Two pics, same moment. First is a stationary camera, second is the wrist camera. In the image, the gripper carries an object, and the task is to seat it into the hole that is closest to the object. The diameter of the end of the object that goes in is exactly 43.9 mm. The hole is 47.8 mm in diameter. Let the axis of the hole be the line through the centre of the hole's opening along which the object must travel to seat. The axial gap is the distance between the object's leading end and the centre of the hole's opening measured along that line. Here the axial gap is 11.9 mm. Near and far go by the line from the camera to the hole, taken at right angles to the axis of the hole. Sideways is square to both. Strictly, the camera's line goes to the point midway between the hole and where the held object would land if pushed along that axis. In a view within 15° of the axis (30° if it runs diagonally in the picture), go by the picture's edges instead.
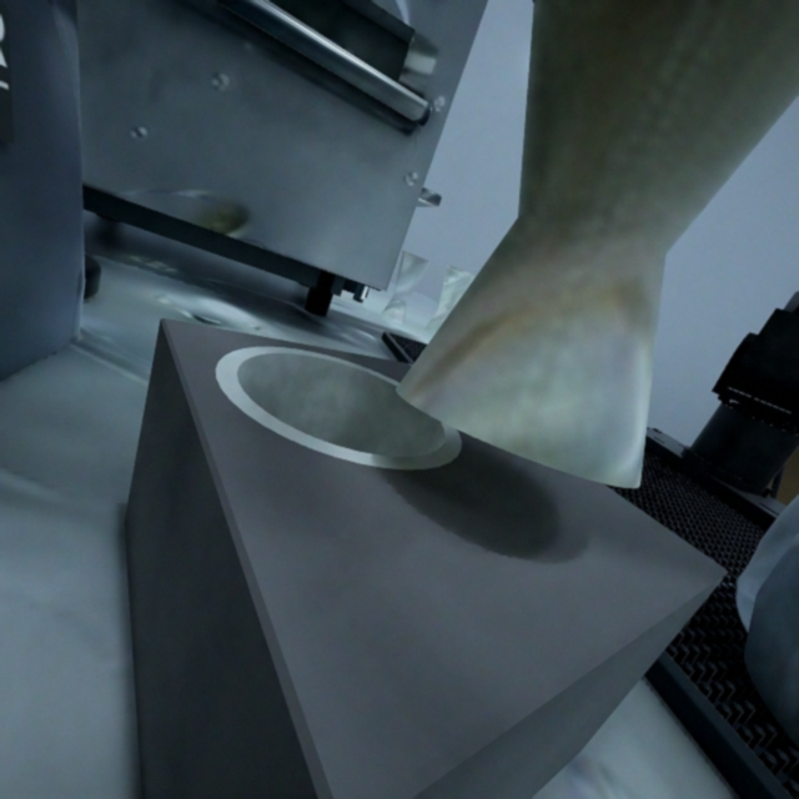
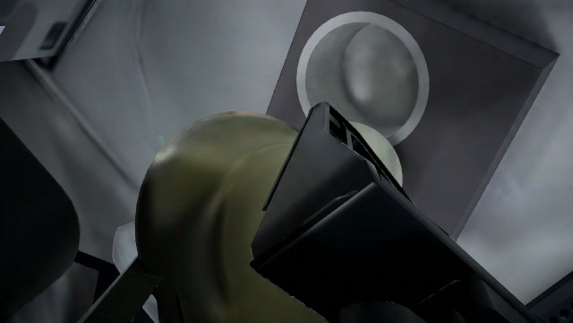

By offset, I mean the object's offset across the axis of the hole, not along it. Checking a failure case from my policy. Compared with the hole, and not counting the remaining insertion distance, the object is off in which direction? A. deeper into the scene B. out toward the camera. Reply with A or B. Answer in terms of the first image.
B
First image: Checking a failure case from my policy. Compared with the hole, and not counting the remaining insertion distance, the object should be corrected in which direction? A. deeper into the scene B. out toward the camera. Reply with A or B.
A
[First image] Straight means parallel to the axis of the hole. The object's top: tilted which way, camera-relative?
Away from the camera.
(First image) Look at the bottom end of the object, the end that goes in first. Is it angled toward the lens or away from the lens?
toward
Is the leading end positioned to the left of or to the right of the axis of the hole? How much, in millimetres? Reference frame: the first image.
32.6 mm right
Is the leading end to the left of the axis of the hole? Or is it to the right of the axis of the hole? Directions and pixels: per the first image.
Right
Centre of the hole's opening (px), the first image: (347, 397)
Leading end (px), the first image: (509, 429)
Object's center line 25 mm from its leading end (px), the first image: (563, 296)
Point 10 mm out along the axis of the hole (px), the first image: (362, 356)
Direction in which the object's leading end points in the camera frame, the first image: [-0.33, 0.93, 0.15]
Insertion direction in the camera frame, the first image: [-0.36, 0.88, 0.32]
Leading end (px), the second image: (346, 177)
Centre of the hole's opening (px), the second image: (359, 83)
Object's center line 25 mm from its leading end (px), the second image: (328, 188)
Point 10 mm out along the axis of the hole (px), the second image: (349, 87)
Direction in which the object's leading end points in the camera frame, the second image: [0.34, -0.13, 0.93]
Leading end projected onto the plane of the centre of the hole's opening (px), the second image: (357, 170)
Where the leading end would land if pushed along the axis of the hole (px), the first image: (482, 481)
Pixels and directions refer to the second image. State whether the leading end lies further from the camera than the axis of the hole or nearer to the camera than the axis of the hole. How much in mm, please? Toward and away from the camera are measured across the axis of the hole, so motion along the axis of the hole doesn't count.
17.3 mm further
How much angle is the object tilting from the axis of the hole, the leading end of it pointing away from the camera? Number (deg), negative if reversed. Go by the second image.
9.8
